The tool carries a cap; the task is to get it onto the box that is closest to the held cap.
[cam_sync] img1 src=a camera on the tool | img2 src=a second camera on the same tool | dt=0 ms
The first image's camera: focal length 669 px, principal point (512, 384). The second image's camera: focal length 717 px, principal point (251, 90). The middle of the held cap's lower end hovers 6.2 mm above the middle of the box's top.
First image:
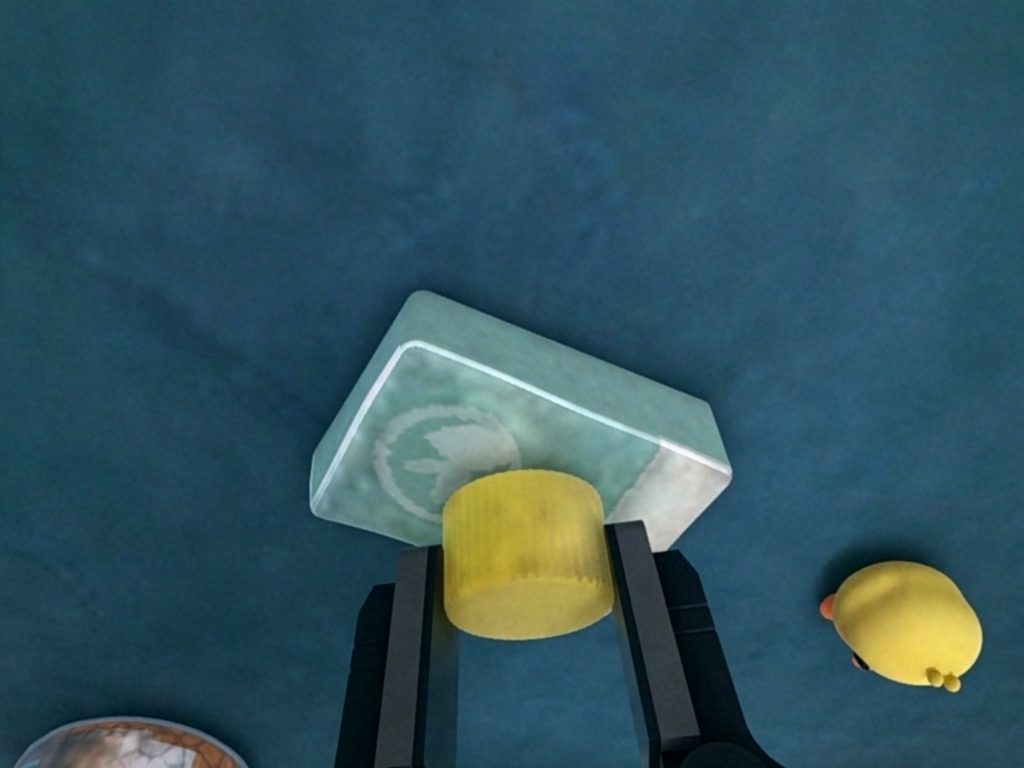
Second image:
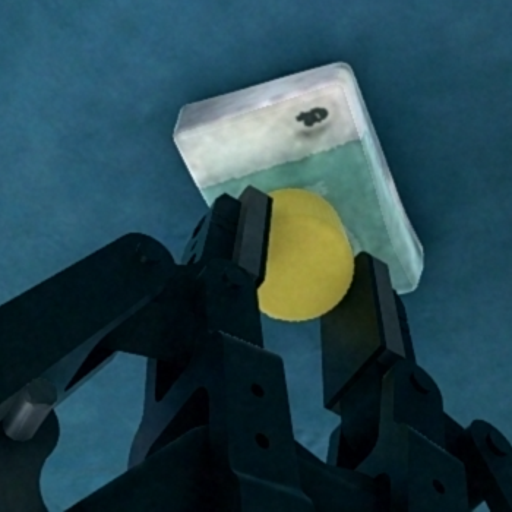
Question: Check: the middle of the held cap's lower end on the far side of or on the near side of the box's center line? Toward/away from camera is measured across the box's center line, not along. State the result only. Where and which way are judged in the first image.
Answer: Near side
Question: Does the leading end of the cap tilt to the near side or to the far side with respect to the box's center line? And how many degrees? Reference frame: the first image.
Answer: Near side, 18 degrees
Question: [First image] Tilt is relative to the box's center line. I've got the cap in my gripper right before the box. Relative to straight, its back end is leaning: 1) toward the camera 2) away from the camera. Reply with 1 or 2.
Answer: 2
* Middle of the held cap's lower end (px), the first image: (522, 510)
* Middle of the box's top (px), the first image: (521, 502)
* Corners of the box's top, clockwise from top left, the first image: (403, 335), (739, 479), (605, 621), (306, 524)
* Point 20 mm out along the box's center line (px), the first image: (526, 582)
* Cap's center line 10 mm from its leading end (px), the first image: (526, 559)
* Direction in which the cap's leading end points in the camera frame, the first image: [-0.06, -0.78, 0.62]
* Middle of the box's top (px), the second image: (300, 216)
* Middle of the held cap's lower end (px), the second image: (289, 238)
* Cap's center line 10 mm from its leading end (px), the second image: (293, 254)
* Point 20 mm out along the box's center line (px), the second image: (295, 262)
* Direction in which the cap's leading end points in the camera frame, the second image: [-0.04, -0.21, 0.98]
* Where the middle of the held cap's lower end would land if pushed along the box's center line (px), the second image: (291, 224)
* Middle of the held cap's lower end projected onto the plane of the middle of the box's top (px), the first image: (520, 487)
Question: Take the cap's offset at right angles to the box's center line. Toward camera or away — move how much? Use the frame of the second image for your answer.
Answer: 3 mm toward the camera.
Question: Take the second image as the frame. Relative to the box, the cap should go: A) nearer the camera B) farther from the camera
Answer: A
